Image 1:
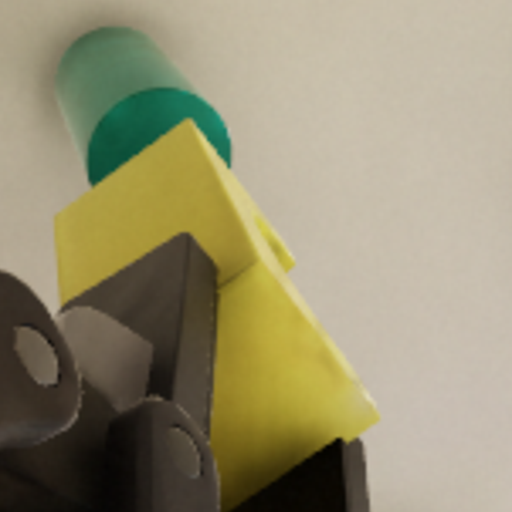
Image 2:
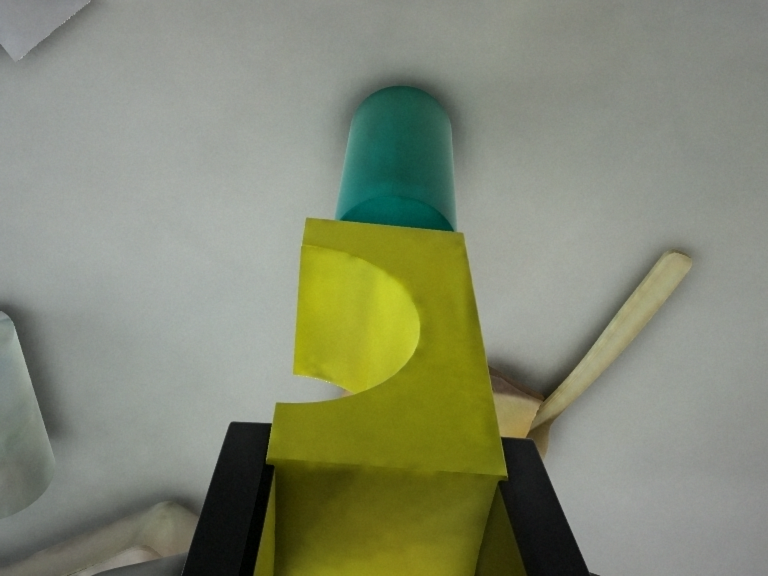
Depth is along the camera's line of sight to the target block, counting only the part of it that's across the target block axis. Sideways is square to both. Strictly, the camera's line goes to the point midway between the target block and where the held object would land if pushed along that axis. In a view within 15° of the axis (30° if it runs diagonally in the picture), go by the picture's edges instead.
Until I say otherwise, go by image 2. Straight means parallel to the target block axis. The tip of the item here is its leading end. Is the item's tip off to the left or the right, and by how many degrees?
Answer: The left, 2°
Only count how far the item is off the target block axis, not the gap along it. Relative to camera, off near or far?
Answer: Near
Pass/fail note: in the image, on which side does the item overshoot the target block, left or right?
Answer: Left
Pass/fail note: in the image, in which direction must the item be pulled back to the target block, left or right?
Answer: Right
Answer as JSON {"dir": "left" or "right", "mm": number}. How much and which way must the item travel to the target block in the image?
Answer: {"dir": "right", "mm": 3}
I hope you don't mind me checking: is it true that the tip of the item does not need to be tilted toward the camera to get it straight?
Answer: No
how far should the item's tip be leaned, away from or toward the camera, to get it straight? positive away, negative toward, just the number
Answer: -3°
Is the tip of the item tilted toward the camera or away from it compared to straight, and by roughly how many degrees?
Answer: Away from the camera, 3°
